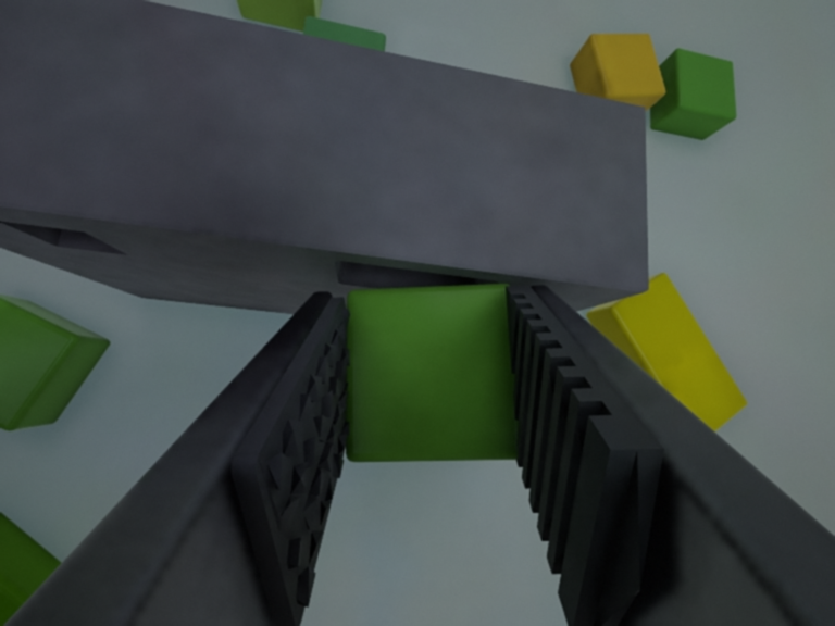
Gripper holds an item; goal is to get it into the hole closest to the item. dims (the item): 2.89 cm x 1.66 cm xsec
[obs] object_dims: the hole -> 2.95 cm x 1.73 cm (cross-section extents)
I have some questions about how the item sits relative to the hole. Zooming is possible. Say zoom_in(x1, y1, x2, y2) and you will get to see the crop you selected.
zoom_in(240, 210, 630, 600)
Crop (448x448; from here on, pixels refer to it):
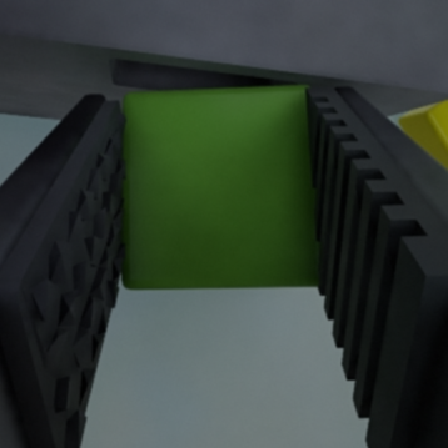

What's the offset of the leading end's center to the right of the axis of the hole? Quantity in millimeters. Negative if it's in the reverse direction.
3

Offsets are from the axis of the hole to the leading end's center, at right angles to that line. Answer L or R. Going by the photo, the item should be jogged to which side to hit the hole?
L

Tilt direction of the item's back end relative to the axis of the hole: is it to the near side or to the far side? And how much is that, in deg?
1 degree to the near side

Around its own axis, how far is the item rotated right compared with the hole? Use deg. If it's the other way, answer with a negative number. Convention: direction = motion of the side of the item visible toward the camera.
-13

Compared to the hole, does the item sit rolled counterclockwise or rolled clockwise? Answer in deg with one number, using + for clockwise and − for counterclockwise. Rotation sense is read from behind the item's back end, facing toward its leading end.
-13

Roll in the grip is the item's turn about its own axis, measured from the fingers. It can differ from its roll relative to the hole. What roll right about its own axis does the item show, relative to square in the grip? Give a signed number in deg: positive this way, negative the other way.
-2

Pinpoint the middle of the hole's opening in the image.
(198, 84)

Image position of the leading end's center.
(218, 98)

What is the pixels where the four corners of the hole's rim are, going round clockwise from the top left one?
(108, 57), (300, 82), (266, 103), (113, 85)

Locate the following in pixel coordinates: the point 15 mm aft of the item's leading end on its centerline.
(221, 189)

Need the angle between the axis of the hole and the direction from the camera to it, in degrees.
76

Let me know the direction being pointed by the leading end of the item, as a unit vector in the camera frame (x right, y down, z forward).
[-0.03, -0.98, 0.18]

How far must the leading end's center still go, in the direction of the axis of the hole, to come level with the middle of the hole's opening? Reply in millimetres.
2 mm

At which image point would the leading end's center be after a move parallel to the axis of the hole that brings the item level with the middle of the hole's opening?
(219, 84)

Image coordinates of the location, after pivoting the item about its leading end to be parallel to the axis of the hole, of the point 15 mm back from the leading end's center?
(210, 189)

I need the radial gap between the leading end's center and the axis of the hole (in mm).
4
